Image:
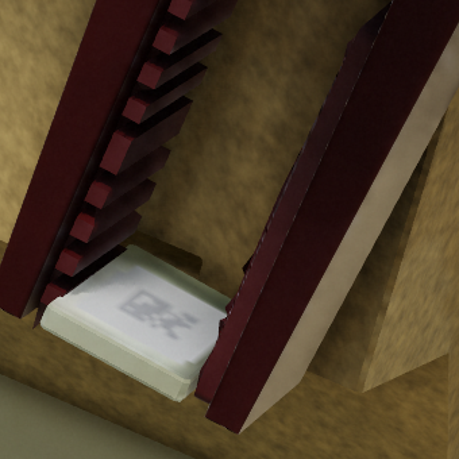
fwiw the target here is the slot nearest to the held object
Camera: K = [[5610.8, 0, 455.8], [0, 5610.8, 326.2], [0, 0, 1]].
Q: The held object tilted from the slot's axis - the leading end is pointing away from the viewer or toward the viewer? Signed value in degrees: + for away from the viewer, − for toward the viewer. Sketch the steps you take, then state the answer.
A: Leading end at [194, 290]
20 mm back along its center line: [131, 338]
If it were straight, that would be at [110, 323]
The difference has a component of 13.4 px toward the viewer
At about 8.62 px/mm, that's 13.4 / 8.62 = 1.6 mm
Its rear end leans asin(1.6 / 20) = 5° that way, so its leading end points away from the viewer
Final answer: 5
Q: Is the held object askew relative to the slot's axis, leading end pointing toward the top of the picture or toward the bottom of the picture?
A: Up
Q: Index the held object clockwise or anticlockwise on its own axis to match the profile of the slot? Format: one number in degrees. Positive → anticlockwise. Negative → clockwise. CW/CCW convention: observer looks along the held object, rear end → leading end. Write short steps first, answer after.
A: Across its leading end, its midline runs from [125, 252] to [262, 328]
Matched to the slot, that would run from [121, 263] to [266, 317]
So it's rolled about 9° clockwise
Final answer: 9
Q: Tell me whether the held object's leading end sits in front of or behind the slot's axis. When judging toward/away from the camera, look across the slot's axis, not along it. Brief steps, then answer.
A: Leading end at [194, 290], slot at [128, 244]
Gap along the axis ≈ 7.7 mm
Pushed straight in, it lands at [224, 278]
Its miss has a component of 77.5 px toward the viewer
Scale that way ≈ 8.28 px/mm
Offset = 77.5 / 8.28 = 9.4 mm
Final answer: In front
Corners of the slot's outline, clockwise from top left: [63, 199], [203, 258], [194, 289], [54, 230]
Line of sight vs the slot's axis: 28 degrees
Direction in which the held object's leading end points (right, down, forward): [0.28, -0.25, 0.93]
